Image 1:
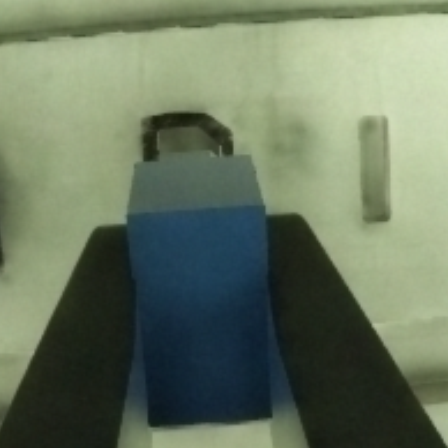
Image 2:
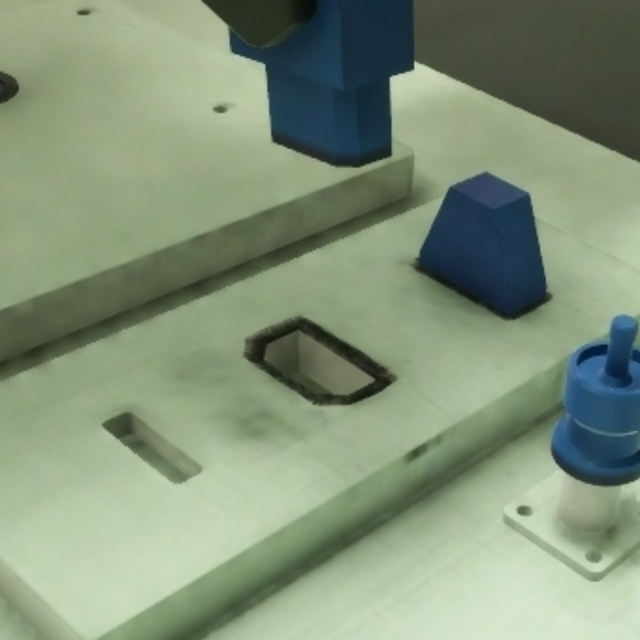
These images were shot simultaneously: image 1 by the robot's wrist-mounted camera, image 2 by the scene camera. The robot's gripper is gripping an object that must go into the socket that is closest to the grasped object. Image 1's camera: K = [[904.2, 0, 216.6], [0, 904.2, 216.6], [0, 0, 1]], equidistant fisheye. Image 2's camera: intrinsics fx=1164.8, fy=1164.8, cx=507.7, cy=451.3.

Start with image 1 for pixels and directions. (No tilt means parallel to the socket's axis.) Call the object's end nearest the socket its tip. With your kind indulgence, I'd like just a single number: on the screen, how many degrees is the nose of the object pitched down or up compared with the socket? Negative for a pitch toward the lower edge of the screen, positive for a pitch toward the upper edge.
+6°

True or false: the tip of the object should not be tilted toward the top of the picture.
True

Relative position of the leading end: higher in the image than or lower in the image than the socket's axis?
Higher
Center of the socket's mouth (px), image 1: [192, 185]
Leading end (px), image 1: [198, 220]
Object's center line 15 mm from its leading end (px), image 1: [200, 270]
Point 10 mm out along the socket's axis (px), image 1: [194, 198]
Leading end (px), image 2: [326, 147]
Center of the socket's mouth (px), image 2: [313, 363]
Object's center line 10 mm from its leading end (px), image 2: [321, 68]
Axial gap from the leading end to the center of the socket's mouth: 35.6 mm
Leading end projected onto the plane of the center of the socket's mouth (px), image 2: [327, 371]
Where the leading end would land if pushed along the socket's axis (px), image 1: [190, 167]
